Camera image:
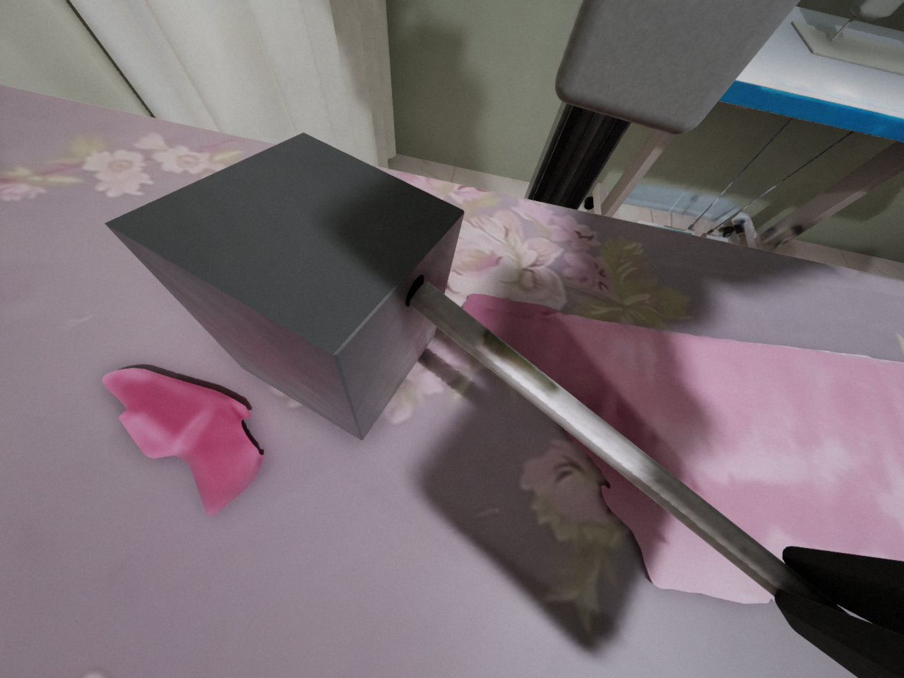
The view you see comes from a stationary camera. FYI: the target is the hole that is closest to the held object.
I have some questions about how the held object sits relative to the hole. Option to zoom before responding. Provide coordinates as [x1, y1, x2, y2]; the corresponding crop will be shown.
[390, 230, 550, 390]
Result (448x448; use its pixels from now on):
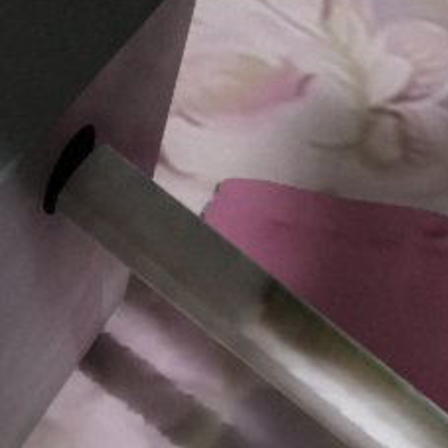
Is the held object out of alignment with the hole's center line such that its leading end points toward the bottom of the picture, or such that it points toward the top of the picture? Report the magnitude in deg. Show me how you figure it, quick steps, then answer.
Leading end at [81, 177]
30 mm back along its center line: [332, 377]
If it were straight, that would be at [367, 329]
The difference has a component of 59.5 px toward the bottom of the picture
At about 10.98 px/mm, that's 59.5 / 10.98 = 5.4 mm
Its rear end leans asin(5.4 / 30) = 10° that way, so its leading end points toward the top of the picture
So: Up, 10°
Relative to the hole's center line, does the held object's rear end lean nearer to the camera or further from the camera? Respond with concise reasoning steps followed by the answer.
If it were straight, the held object would be seen about 74° from end-on
It's seen about 77° from end-on
Its rear end leans 77 - 74 = 3° further from the camera, so its leading end points nearer to the camera
So: Further
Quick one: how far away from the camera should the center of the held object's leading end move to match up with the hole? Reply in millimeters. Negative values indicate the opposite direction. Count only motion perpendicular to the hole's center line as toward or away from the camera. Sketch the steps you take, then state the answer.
Leading end at [81, 177], hole at [70, 170]
Gap along the axis ≈ 1.9 mm
Pushed straight in, it lands at [64, 168]
Its miss has a component of 6.2 px nearer to the camera
Scale that way ≈ 3.1 px/mm
Offset = 6.2 / 3.1 = 2.0 mm
So: 2.0
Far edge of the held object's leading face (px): [90, 181]
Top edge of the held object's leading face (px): [107, 143]
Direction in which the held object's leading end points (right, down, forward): [-0.78, -0.62, 0.05]
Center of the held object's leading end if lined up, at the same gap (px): [87, 179]
